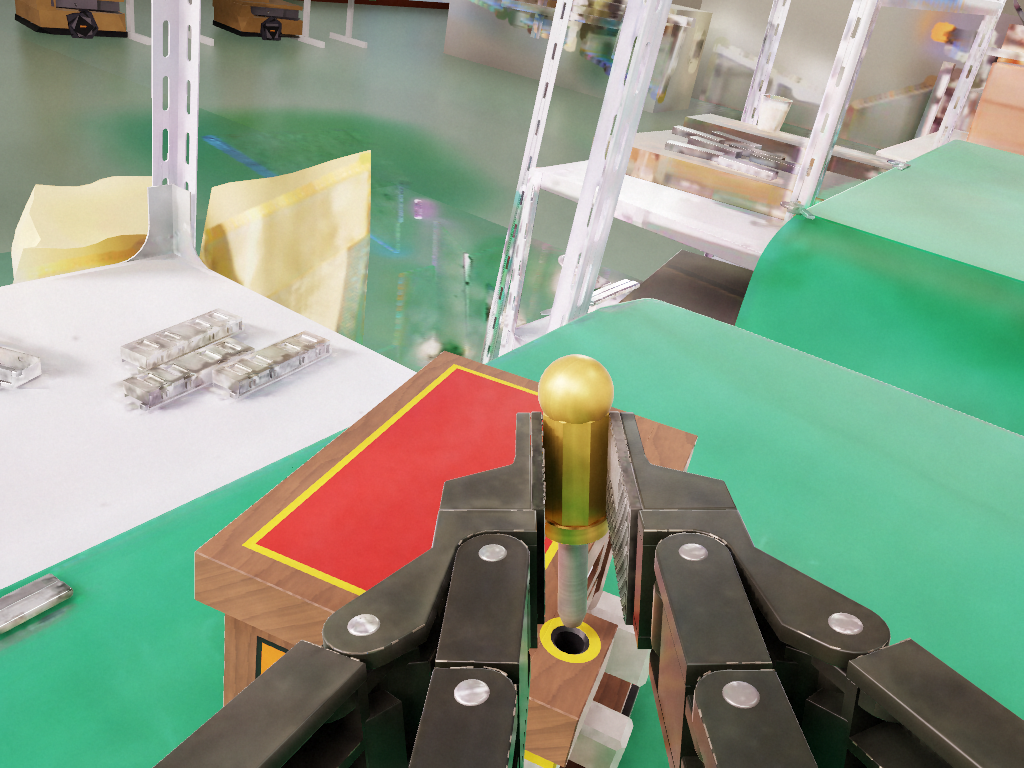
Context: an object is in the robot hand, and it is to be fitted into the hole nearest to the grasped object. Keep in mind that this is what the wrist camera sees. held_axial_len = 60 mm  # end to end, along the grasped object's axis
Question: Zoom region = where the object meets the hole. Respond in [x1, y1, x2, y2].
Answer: [490, 500, 660, 670]
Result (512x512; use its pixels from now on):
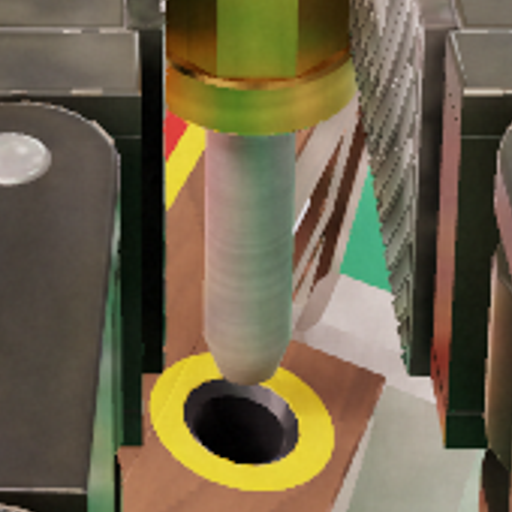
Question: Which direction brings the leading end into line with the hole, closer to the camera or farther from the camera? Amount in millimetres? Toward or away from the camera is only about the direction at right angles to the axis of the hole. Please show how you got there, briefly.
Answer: Leading end at [246, 368], hole at [241, 419]
Gap along the axis ≈ 3.0 mm
Pushed straight in, it lands at [238, 400]
Its miss has a component of 17.0 px farther from the camera
Scale that way ≈ 10.02 px/mm
Offset = 17.0 / 10.02 = 1.7 mm
Final answer: Closer, 1.7 mm
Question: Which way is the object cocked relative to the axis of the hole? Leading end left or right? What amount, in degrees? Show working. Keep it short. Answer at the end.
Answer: Leading end at [246, 368]
20 mm back along its center line: [250, 127]
If it were straight, that would be at [307, 142]
The difference has a component of 58.5 px left
At about 15.26 px/mm, that's 58.5 / 15.26 = 3.8 mm
Its upper end leans asin(3.8 / 20) = 11° that way, so its leading end points right
Final answer: Right, 11 degrees
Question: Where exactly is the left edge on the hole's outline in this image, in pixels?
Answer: [190, 404]
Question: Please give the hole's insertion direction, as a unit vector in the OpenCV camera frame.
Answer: [-0.17, 0.87, 0.46]
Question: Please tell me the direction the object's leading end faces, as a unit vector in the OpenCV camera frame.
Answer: [0.02, 0.91, 0.41]
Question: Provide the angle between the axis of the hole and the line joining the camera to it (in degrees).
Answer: 47 degrees
